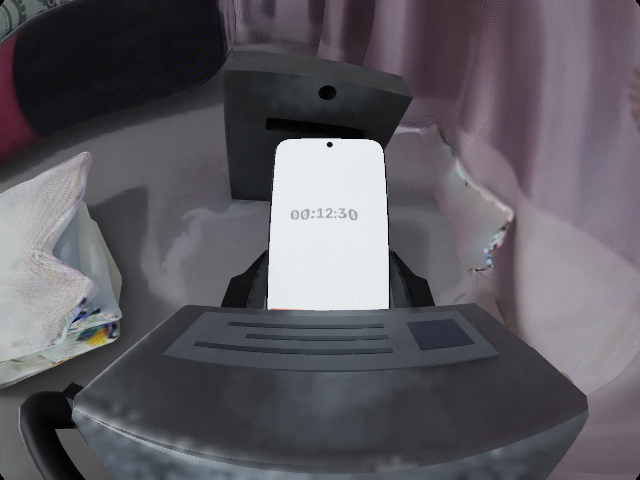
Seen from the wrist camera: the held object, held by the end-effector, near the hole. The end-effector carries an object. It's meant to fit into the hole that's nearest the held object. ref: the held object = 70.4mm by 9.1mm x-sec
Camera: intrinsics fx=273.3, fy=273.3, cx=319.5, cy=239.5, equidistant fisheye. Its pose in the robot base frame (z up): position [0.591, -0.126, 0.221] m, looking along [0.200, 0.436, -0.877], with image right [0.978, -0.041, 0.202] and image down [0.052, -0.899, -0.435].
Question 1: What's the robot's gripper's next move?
Tilt the object's back end 4° right and 16° toward the camera, pivoting on its leading end. Twist it 14° clockwise, as seen from its back end. Shift the object 7.6 mm left and 3.4 mm away from the camera. Then push it straight in.

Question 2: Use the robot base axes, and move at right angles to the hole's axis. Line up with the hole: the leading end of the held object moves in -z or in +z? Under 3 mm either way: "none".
-z

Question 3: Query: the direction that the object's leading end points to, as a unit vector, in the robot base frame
[0.00, 0.96, 0.28]

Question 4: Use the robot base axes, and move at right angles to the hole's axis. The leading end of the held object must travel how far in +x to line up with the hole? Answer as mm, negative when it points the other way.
-6.4

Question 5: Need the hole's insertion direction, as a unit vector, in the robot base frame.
[0.00, 1.00, 0.00]

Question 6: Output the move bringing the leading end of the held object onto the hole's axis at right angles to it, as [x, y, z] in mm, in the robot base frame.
[-6.4, 0.0, -5.3]
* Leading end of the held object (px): (329, 140)
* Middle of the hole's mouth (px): (317, 129)
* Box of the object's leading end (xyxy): [284, 136, 374, 144]
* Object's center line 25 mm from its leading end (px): (329, 174)
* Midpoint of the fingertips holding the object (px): (328, 250)
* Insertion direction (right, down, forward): [-0.04, -0.90, 0.44]
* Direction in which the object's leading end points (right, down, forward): [0.02, -0.98, 0.18]
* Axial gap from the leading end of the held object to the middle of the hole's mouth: 16.4 mm
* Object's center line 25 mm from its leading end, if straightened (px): (332, 168)
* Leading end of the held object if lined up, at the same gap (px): (318, 144)
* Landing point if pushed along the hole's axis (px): (328, 124)
